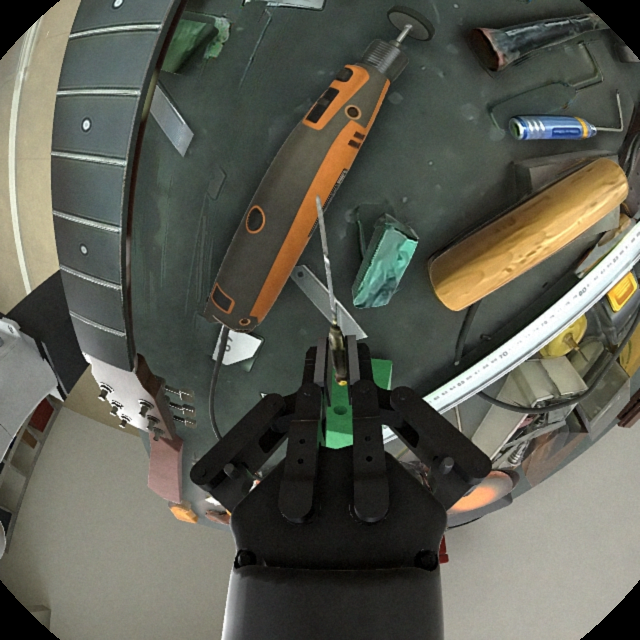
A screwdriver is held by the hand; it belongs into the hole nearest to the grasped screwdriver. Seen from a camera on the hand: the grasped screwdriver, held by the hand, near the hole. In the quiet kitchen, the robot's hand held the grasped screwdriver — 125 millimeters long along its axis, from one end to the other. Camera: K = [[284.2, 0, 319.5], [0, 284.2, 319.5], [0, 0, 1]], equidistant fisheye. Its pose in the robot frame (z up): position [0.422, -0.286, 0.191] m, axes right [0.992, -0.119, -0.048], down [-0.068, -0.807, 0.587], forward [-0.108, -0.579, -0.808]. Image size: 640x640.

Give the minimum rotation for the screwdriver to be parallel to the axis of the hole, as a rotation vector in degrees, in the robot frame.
[-4, 0, -1]
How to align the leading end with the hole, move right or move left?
Left
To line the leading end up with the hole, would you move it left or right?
Left
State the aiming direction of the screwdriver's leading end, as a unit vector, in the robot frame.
[0.01, -1.00, -0.08]
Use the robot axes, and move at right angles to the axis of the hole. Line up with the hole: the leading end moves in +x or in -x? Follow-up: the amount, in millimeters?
-x, 3.5 mm
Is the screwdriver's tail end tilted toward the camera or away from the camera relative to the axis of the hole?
Toward
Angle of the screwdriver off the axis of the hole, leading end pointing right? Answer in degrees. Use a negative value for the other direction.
1
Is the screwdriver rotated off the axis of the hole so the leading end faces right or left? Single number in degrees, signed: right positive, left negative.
1
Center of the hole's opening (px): (340, 410)
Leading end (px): (342, 382)
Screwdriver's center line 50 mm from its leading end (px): (335, 327)
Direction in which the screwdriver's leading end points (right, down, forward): [0.13, 0.76, 0.64]
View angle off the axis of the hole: 36°
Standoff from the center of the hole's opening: 32.3 mm
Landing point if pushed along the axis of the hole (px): (344, 409)
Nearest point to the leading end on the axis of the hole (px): (337, 382)
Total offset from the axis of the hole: 3.5 mm
